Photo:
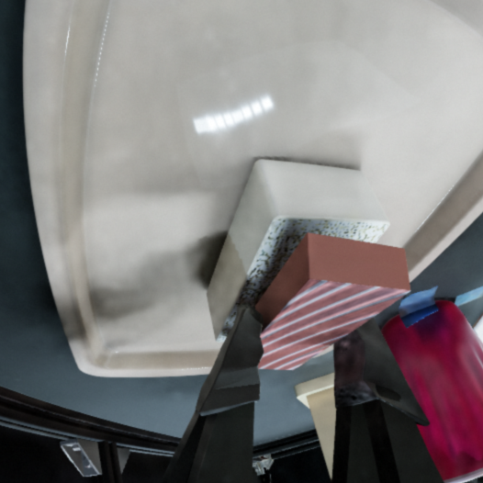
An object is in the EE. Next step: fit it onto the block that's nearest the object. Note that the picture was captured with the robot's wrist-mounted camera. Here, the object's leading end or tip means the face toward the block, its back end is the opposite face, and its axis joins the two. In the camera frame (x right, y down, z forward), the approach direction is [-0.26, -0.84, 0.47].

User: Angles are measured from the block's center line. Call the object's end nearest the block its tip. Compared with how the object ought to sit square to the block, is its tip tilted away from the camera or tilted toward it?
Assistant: Toward it
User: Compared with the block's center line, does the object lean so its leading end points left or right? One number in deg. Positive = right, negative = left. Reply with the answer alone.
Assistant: 13
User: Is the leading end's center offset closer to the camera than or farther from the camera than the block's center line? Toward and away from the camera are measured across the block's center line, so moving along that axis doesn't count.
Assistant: Closer
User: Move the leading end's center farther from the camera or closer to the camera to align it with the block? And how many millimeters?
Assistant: 7.7 mm farther
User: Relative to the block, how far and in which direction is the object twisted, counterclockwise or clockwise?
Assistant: It's twisted 4° counterclockwise.
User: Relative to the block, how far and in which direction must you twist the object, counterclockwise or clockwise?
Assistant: Twist it 4° clockwise.
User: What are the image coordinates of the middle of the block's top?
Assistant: [290, 294]
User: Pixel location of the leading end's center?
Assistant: [297, 305]
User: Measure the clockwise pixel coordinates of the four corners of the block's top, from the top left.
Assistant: [278, 218], [395, 225], [297, 337], [213, 346]
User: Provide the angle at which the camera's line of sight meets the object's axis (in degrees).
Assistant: 68
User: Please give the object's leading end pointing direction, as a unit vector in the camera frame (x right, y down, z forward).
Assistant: [-0.03, -0.91, 0.42]
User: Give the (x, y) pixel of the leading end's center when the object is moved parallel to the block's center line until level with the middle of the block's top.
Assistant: [290, 283]
